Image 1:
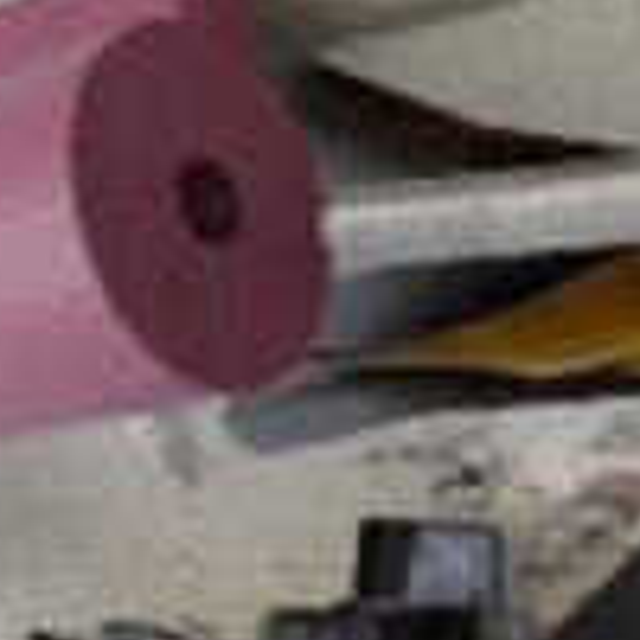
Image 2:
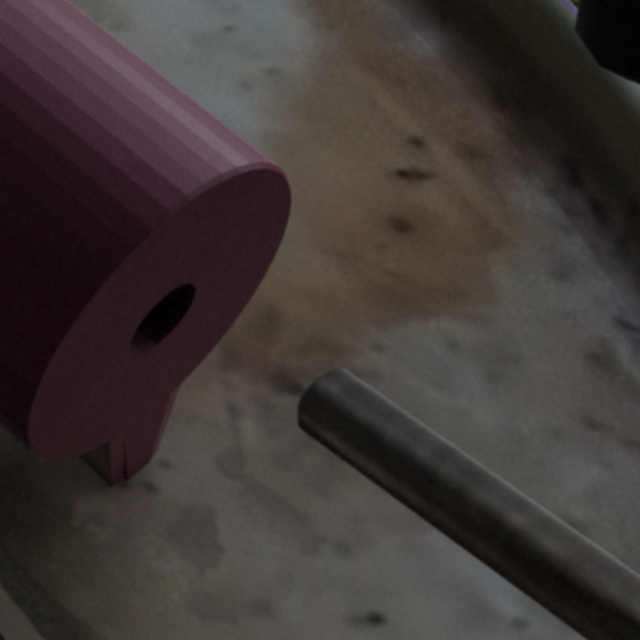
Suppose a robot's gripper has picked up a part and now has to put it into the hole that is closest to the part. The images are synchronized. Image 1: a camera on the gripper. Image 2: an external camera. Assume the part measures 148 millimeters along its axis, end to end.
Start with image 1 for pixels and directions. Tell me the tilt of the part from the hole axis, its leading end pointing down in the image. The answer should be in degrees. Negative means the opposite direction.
-9
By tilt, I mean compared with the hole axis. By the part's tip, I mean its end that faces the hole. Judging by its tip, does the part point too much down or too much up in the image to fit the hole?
up
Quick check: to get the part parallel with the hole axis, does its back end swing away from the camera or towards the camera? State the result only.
Away
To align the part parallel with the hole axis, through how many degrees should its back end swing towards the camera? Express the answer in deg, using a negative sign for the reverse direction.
-3
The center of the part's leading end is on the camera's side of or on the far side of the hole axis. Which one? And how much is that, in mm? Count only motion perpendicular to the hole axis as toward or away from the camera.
Camera's side, 4.4 mm
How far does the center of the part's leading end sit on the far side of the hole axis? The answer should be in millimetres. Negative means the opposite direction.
-4.4
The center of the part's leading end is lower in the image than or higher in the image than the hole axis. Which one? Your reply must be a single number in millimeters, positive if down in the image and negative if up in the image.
6.3
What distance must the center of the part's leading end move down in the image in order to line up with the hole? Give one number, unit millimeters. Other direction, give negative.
-6.3
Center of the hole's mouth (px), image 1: [209, 201]
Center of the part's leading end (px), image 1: [338, 228]
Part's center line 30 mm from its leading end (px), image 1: [595, 206]
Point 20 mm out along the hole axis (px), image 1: [347, 158]
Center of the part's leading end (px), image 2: [314, 392]
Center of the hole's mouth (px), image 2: [163, 319]
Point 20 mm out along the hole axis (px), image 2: [300, 438]
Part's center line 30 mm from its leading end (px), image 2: [556, 577]
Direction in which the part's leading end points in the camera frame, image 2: [-0.63, -0.54, 0.56]
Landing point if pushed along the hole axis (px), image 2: [175, 274]
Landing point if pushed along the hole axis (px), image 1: [201, 267]
